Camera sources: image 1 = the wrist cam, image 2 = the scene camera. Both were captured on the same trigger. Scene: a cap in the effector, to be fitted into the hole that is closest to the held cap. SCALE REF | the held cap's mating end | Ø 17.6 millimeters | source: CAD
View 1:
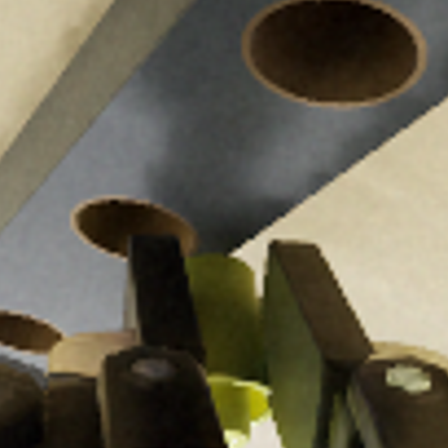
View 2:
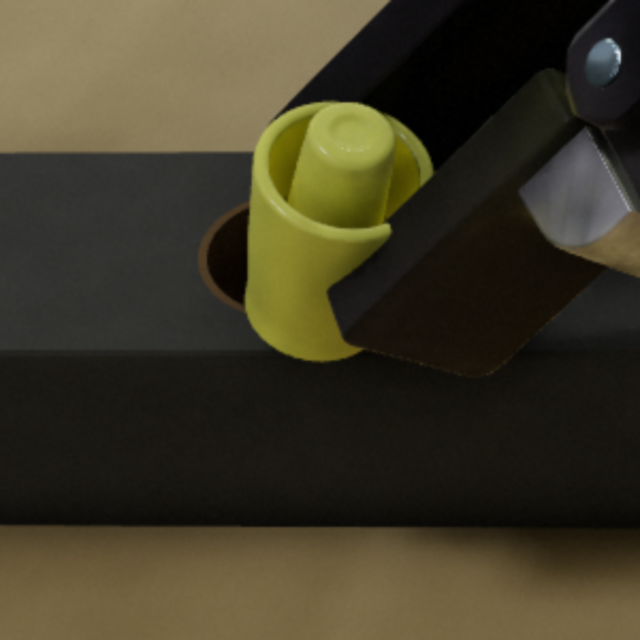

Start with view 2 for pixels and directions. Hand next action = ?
Swing the cap's tail end 9.8 degrees left and 9.9 degrees away from the camera, pivoting on its leading end. Shift the cap 1.6 mm left and 13.4 mm away from the camera. Then slide it straight in.
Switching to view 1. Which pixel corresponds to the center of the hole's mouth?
(133,231)
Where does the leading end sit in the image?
(208,279)
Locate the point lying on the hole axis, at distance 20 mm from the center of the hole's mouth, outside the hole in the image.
(108,344)
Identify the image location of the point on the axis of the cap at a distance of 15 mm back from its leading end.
(214,363)
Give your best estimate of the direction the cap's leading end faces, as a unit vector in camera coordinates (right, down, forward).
[0.03, -0.82, 0.57]
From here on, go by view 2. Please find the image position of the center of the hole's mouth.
(296,254)
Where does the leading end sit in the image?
(314,306)
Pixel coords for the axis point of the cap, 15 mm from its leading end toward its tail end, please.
(334,215)
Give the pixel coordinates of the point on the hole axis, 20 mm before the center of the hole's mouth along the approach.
(288,112)
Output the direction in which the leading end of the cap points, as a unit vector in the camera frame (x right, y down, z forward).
[-0.13, 0.66, 0.73]
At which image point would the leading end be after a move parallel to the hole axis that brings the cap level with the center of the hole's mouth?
(315,337)
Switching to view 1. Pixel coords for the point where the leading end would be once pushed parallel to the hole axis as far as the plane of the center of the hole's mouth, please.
(213,255)
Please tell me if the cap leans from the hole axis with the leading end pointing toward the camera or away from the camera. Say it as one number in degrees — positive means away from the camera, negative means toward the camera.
+6.8
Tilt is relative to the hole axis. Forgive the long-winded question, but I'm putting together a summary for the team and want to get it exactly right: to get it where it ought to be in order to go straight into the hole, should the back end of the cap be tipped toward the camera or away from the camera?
Away
